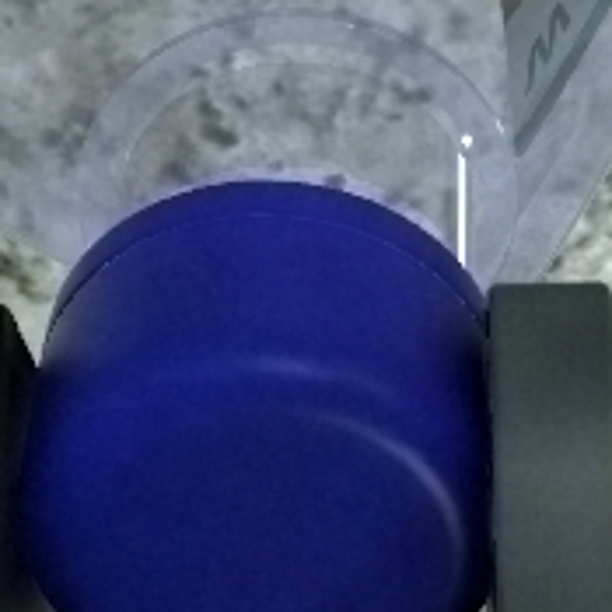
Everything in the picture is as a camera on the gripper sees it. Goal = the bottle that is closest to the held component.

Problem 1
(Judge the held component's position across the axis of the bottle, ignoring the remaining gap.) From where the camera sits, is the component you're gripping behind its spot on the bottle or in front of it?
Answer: Behind

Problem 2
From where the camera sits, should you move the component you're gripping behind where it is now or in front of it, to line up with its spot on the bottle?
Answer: In front

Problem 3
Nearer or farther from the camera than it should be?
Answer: farther
